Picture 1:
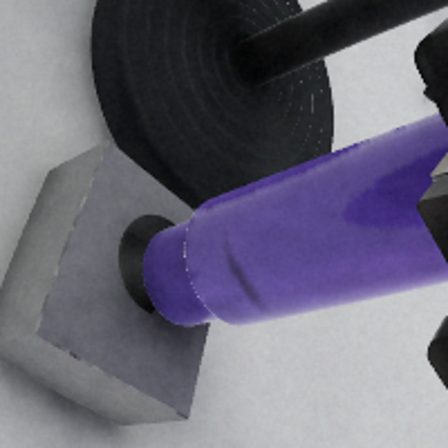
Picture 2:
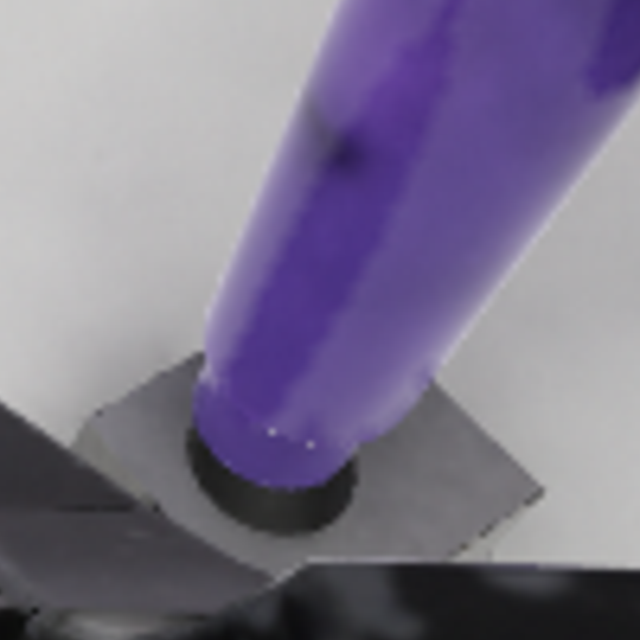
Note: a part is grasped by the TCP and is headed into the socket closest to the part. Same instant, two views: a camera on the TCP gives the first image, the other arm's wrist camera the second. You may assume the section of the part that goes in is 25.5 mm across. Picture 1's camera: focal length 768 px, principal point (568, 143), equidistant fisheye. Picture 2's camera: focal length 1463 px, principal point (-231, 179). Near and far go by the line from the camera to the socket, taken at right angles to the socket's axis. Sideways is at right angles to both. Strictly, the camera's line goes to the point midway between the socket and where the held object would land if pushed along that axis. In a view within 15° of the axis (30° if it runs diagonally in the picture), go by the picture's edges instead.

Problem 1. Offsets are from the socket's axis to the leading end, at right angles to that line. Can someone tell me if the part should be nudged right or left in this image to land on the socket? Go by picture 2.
It should be nudged right.
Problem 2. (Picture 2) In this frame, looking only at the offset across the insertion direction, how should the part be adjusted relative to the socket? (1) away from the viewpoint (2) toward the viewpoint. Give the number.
2
